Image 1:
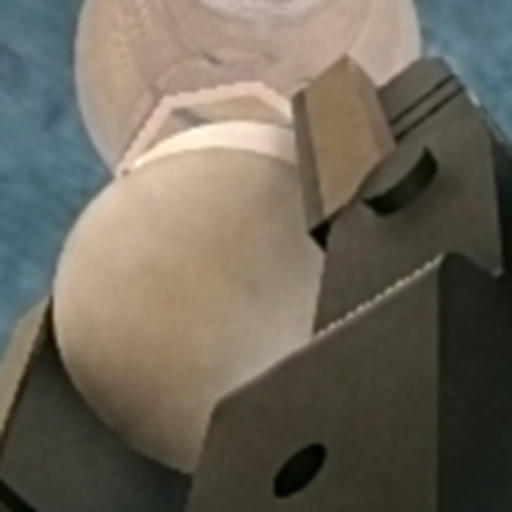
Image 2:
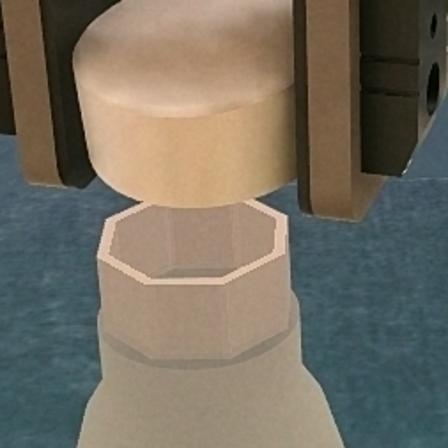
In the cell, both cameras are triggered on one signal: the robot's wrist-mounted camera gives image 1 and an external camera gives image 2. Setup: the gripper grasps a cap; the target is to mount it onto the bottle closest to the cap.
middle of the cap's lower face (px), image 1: [242, 277]
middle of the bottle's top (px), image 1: [232, 193]
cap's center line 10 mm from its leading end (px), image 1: [227, 309]
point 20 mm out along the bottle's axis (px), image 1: [223, 268]
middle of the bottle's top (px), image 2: [193, 236]
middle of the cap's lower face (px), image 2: [209, 133]
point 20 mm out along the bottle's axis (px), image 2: [182, 91]
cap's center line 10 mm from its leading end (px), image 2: [200, 65]
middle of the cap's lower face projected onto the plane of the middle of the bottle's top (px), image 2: [215, 222]
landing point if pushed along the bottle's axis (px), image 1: [246, 229]
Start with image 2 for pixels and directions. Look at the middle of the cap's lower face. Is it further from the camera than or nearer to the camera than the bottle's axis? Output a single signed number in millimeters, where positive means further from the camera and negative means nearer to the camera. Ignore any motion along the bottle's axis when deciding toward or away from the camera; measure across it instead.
+3.2
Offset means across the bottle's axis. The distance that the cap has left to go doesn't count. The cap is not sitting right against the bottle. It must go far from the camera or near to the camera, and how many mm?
Near to the camera, by 3.2 mm.
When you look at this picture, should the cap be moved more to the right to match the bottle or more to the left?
left
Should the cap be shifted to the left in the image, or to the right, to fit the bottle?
It should be shifted to the left.
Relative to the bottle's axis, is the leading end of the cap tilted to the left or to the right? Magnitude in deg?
right, 3 degrees
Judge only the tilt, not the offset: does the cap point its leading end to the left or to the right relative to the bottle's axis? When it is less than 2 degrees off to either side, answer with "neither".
right
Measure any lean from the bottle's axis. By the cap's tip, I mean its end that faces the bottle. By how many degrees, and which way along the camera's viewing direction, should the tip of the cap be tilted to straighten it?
8° toward the camera
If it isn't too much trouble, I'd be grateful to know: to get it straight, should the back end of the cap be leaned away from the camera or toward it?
Away
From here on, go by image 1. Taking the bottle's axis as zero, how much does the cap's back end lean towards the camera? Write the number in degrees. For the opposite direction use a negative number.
+6
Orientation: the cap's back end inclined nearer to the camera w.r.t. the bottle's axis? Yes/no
yes
